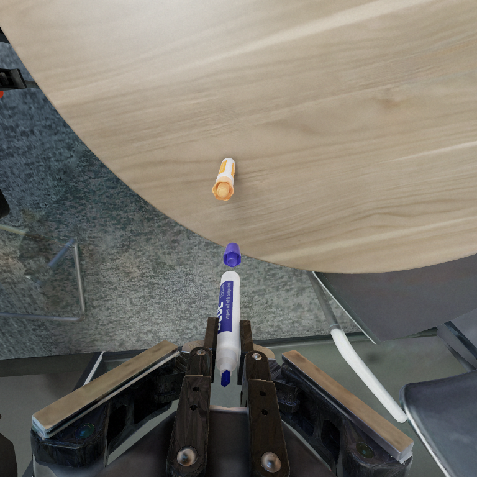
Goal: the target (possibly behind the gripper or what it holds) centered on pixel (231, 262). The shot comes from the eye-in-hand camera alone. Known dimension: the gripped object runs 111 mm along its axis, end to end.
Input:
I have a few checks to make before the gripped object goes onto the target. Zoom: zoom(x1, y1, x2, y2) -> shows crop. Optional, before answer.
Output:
zoom(170, 240, 270, 340)
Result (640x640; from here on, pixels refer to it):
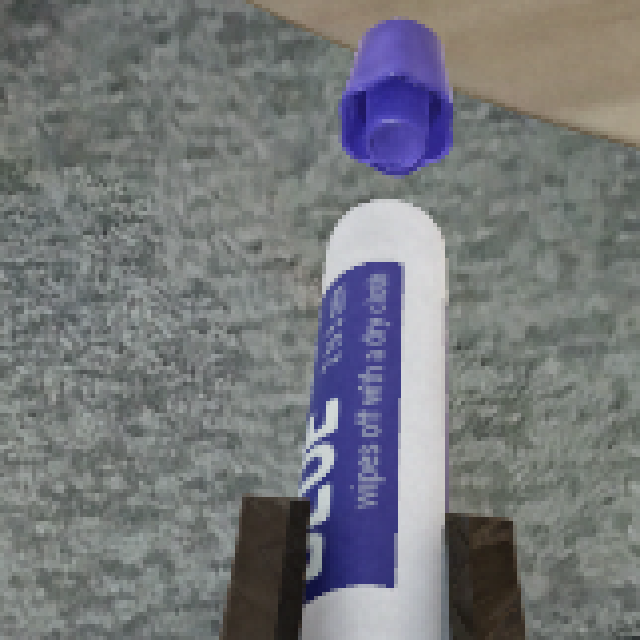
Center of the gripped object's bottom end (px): (386, 250)
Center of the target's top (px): (395, 145)
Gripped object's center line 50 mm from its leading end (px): (376, 467)
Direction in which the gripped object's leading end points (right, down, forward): [0.00, -0.37, 0.93]
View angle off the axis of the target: 33°
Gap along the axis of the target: 25 mm
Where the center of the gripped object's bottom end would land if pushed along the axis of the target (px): (392, 157)
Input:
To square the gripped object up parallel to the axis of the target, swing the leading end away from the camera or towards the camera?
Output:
Towards
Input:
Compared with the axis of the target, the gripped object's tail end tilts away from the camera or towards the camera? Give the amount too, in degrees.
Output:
Towards, 5°
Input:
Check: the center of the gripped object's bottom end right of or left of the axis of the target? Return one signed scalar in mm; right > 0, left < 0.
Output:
0
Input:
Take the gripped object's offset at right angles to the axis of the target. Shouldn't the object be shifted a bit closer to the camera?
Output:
Yes
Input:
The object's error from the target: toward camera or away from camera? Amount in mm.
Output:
Away from camera, 2 mm.
